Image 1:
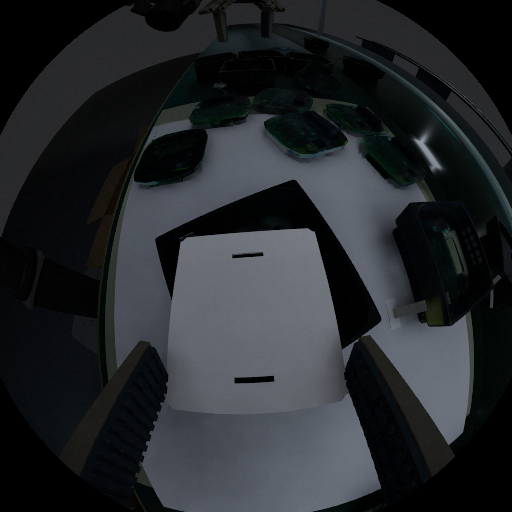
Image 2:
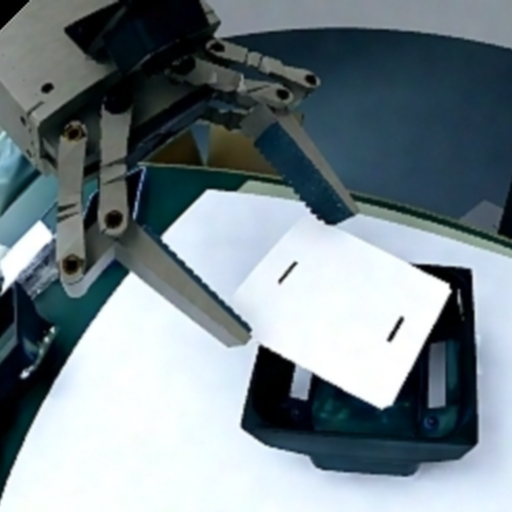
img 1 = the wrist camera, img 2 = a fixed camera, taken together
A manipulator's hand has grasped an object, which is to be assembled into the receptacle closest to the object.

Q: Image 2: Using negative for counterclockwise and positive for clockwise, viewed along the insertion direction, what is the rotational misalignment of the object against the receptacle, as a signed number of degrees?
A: +22°

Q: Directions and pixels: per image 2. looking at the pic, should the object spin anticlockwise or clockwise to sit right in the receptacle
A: anticlockwise

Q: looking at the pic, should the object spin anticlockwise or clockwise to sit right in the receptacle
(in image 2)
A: anticlockwise

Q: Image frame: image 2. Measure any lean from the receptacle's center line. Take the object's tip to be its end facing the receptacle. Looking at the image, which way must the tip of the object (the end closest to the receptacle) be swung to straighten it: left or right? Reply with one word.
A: right

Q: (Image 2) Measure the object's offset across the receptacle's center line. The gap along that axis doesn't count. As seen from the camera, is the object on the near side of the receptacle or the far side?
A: far

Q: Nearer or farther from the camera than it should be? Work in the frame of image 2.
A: farther

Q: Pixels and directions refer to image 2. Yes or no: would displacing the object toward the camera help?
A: Yes

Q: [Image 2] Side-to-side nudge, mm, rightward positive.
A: 8 mm

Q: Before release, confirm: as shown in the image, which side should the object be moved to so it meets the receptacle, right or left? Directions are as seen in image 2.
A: Right

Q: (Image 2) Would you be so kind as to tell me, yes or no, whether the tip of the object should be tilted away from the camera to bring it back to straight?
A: No

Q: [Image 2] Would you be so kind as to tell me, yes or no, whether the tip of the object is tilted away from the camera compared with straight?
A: Yes

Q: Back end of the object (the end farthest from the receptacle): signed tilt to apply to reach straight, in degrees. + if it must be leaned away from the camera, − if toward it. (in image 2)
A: 8°
